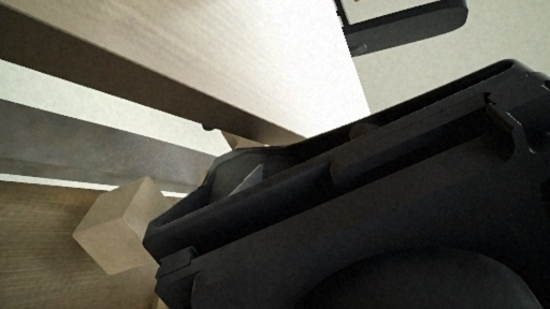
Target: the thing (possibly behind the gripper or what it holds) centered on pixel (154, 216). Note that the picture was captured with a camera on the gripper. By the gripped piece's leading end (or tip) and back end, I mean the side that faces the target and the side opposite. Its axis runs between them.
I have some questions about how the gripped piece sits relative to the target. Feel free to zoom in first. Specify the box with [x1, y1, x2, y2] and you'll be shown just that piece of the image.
[80, 80, 300, 300]
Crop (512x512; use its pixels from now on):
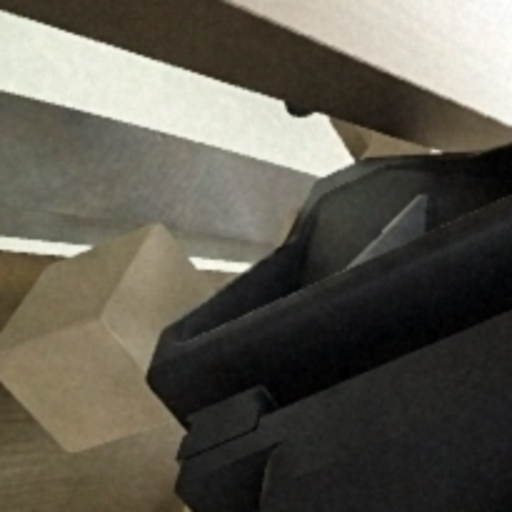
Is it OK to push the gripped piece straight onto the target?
Not yet. Shift the gripped piece 6 mm toward the bottom of the picture and 17 mm toward the viewer. Then guide it straight on.
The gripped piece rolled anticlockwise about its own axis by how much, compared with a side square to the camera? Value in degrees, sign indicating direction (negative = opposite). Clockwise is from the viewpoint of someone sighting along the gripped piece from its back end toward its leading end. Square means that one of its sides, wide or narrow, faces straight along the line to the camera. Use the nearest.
29
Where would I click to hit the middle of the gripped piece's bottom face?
[345, 220]
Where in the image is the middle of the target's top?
[174, 317]
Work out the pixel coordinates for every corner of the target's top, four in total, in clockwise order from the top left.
[158, 215], [236, 317], [191, 424], [99, 316]
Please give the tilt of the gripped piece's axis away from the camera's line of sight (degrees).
64 degrees
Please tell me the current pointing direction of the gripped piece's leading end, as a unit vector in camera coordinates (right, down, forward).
[-0.88, 0.32, 0.34]
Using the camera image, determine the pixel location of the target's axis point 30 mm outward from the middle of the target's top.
[303, 270]
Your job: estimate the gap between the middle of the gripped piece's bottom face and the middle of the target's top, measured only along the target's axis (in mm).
33 mm
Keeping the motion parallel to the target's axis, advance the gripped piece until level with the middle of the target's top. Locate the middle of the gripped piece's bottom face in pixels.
[210, 271]
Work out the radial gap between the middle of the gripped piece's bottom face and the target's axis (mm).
18 mm
